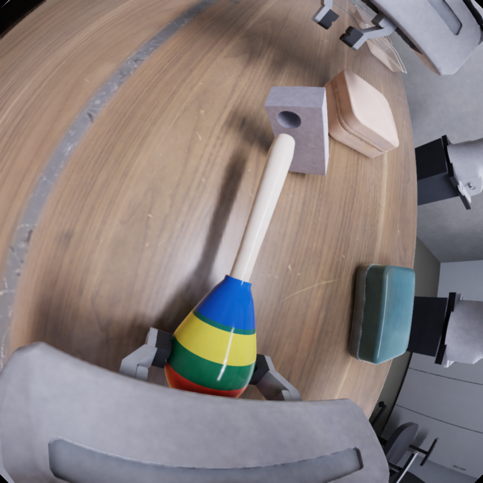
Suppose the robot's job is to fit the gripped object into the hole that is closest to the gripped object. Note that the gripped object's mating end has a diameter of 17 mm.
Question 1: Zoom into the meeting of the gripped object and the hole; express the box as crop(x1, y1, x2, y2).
crop(230, 90, 360, 220)
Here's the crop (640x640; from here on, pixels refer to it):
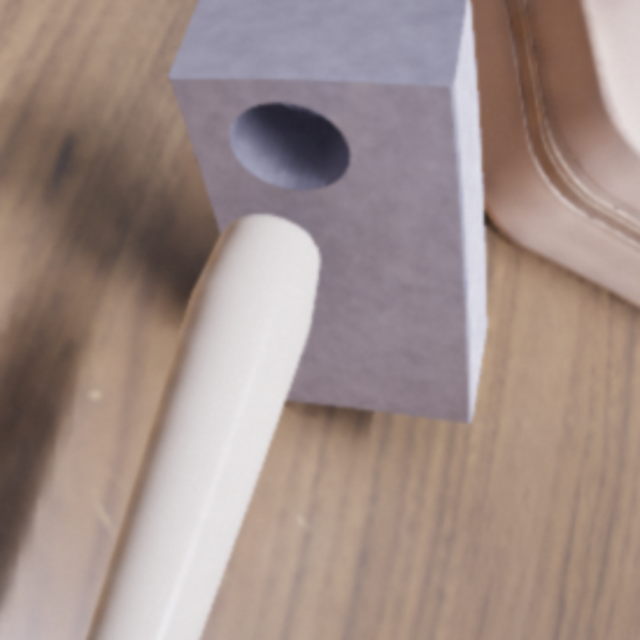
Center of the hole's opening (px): (289, 147)
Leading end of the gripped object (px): (275, 235)
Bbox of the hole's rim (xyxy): [229, 102, 350, 190]
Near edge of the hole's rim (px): (301, 106)
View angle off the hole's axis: 45°
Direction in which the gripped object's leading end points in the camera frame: [0.33, -0.94, 0.10]
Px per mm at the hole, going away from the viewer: 4.5
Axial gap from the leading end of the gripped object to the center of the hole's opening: 14.4 mm
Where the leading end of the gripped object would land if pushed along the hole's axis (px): (294, 168)
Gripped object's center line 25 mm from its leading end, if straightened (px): (237, 369)
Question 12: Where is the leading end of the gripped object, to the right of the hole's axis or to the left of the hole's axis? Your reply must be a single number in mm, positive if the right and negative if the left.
+1.6
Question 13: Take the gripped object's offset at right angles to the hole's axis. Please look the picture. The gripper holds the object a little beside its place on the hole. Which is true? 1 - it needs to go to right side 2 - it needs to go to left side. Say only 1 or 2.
2
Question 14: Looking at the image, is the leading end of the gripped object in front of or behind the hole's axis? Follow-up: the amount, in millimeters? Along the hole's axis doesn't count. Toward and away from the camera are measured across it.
Behind, 4.2 mm
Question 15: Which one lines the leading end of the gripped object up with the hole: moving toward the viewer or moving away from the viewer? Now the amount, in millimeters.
Toward, 4.2 mm
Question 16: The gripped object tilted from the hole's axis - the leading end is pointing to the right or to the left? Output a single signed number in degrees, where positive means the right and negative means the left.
+2
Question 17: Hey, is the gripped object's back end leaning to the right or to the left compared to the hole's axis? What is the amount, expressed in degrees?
Left, 2°
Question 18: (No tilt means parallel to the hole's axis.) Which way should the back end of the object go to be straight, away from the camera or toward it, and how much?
Toward the camera, 7 degrees.
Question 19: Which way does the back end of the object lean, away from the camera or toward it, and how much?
Away from the camera, 7 degrees.
